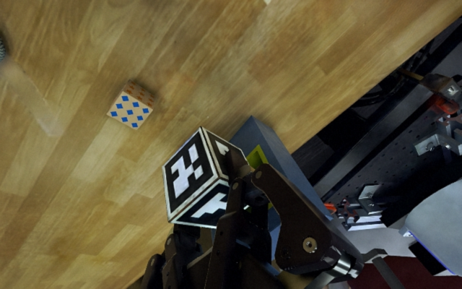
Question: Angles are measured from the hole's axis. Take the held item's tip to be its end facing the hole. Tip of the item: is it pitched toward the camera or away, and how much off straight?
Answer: Away, 11.9°

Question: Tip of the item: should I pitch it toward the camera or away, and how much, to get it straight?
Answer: Toward, 11.9°

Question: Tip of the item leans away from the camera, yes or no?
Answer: Yes

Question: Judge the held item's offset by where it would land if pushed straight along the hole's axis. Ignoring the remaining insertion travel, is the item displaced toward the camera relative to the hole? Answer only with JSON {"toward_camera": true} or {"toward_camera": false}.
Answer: {"toward_camera": false}

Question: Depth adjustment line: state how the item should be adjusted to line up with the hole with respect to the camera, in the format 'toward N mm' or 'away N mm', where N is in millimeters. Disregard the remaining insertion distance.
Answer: toward 4 mm

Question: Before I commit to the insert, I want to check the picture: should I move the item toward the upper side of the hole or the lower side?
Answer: Move it toward the upper side in the picture.

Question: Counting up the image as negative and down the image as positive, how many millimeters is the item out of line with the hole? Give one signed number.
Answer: +4 mm

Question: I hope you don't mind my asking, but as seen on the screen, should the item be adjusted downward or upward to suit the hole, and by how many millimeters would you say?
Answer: Upward, 4 mm
